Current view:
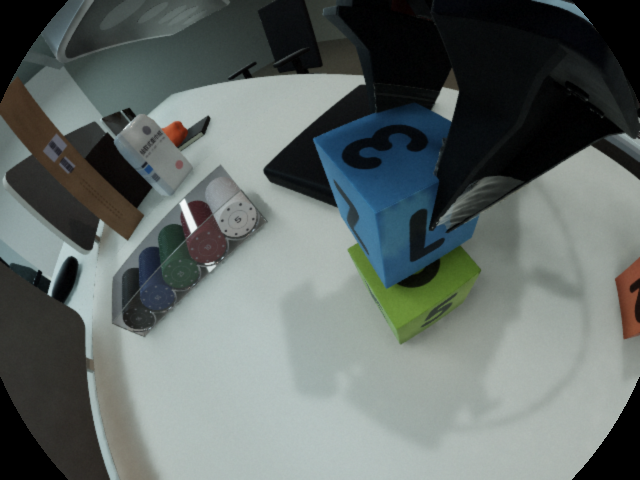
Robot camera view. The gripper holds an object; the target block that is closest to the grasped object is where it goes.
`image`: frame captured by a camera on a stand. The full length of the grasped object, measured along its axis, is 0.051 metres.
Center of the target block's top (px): [412, 259]
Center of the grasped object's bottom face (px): [404, 226]
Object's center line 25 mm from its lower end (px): [403, 190]
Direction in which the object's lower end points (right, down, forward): [0.29, 0.56, 0.78]
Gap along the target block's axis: 0.0062 m
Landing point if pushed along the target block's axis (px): [405, 233]
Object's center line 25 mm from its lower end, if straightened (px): [400, 191]
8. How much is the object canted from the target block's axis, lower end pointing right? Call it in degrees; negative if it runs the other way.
-3
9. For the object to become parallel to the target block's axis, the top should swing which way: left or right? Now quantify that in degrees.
Left, 3 degrees
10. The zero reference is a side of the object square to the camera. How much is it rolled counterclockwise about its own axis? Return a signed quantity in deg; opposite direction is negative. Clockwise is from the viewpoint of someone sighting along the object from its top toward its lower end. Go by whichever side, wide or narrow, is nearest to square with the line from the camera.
+33
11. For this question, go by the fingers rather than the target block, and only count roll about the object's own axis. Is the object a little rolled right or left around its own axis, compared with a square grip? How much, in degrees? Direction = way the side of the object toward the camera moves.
Right, 9 degrees
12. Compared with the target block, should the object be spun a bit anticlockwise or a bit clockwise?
anticlockwise
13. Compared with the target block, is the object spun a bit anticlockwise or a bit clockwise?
clockwise
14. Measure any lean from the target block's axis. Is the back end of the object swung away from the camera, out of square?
Yes
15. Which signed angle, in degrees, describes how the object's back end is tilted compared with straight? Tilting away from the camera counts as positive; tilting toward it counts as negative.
+2°
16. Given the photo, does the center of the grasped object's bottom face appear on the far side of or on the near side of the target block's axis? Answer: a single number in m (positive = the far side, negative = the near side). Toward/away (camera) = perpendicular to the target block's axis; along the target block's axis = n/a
+0.0155
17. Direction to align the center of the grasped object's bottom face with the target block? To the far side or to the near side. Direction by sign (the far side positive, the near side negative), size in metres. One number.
-0.0155
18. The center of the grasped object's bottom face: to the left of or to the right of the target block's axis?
Left
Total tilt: 3 degrees
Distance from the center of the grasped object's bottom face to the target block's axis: 0.0158 m
